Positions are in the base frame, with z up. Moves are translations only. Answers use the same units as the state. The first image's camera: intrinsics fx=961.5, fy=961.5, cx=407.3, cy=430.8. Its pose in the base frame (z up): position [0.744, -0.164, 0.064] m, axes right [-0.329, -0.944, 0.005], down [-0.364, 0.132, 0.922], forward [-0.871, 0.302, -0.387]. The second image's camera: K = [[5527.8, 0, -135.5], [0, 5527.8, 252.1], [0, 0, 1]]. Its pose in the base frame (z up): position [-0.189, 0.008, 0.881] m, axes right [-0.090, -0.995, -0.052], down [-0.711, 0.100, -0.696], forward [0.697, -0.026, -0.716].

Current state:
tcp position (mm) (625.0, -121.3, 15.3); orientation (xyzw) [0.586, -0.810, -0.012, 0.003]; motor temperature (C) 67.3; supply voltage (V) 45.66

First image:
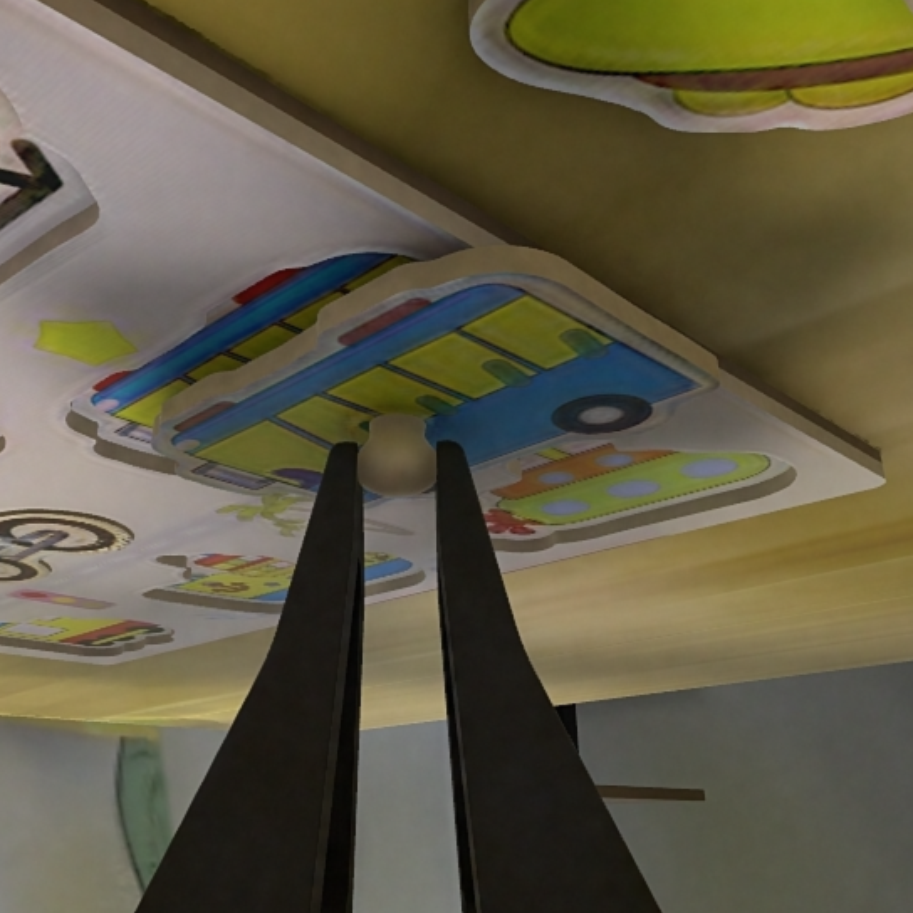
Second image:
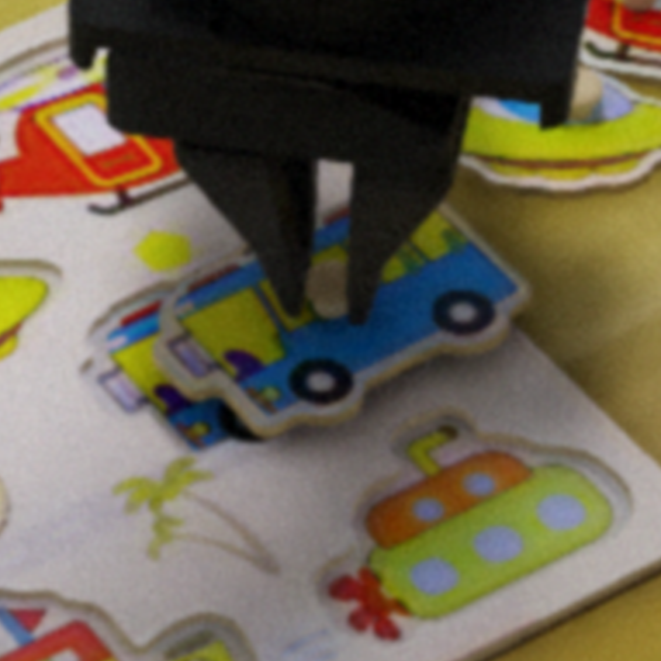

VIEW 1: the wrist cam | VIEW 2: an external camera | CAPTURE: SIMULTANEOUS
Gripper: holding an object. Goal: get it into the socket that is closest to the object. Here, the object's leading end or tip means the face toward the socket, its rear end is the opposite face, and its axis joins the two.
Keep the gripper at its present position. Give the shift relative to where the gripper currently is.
(0.0, 0.0, 0.0)
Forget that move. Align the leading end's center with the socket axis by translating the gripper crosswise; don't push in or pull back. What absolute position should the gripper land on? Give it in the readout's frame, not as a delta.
(624.9, -106.2, 15.3)
